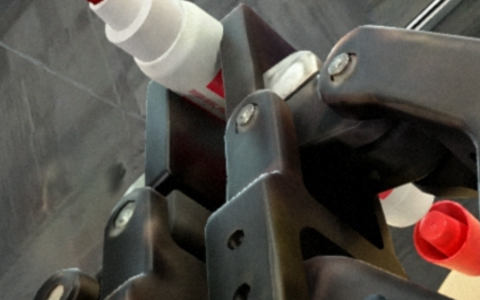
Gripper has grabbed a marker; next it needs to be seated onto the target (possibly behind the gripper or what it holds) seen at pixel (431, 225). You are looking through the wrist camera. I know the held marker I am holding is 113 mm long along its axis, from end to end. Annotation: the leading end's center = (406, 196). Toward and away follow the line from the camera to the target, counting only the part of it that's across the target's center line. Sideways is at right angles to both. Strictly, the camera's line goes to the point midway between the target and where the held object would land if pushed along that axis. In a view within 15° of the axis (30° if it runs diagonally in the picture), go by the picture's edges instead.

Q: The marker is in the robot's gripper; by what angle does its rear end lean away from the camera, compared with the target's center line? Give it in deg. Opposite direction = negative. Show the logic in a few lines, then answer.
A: Leading end at (406, 196)
50 mm back along its center line: (294, 122)
If it were straight, that would be at (291, 121)
The difference has a component of 2.1 px nearer to the camera
At about 2.87 px/mm, that's 2.1 / 2.87 = 0.7 mm
Its rear end leans asin(0.7 / 50) = 1° that way, so its leading end points further from the camera
Answer: -1

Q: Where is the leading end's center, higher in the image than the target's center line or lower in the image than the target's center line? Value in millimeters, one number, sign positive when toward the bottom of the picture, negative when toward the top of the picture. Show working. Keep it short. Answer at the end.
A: Leading end at (406, 196), target at (431, 225)
Gap along the axis ≈ 14.3 mm
Pushed straight on, it lands at (433, 214)
Its miss has a component of 10.5 px toward the top of the picture
Scale that way ≈ 3.5 px/mm
Offset = 10.5 / 3.5 = 3.0 mm
Answer: -3.0

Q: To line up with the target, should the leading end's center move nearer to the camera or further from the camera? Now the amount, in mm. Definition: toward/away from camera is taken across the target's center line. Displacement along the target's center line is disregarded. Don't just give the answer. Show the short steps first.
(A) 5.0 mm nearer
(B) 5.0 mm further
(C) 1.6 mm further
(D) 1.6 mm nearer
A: Leading end at (406, 196), target at (431, 225)
Gap along the axis ≈ 14.3 mm
Pushed straight on, it lands at (433, 214)
Its miss has a component of 4.5 px further from the camera
Scale that way ≈ 2.84 px/mm
Offset = 4.5 / 2.84 = 1.6 mm
Answer: D

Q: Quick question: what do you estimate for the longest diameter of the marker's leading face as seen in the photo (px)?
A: 66

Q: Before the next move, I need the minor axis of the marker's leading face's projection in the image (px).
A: 52

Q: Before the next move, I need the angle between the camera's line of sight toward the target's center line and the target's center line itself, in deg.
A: 37
